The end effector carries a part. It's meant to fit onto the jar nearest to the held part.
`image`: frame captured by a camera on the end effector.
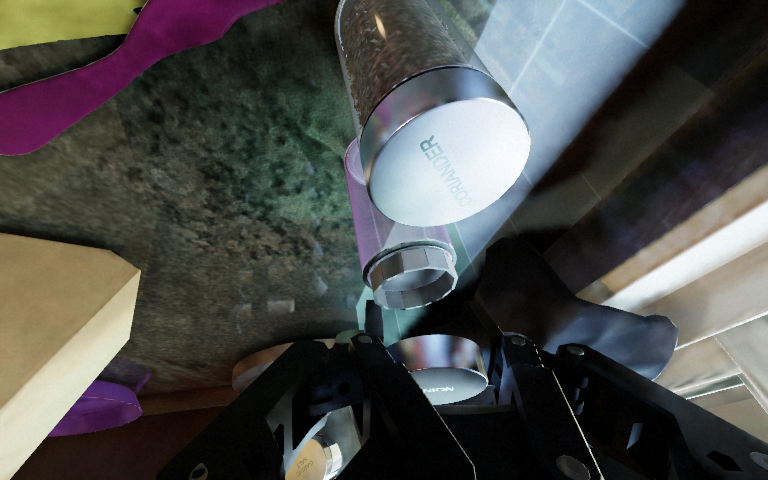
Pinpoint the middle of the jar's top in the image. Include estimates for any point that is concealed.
[415, 290]
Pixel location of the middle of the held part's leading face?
[429, 358]
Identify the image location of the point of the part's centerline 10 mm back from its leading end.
[432, 382]
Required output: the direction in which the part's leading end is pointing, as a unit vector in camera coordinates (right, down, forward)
[-0.03, -0.74, 0.68]
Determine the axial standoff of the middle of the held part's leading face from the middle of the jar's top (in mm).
25.0 mm
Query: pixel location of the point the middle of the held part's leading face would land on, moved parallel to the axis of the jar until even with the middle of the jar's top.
[415, 304]
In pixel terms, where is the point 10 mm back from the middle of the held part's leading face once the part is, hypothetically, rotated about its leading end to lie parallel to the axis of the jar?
[435, 382]
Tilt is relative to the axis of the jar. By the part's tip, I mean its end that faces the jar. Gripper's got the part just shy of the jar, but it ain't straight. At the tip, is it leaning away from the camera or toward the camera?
Away
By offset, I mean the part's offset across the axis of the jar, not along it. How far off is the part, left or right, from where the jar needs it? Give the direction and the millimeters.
1.6 mm left
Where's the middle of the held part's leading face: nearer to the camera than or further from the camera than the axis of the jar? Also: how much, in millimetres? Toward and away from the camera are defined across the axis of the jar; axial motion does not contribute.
further, 14.3 mm
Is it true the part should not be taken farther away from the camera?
Yes
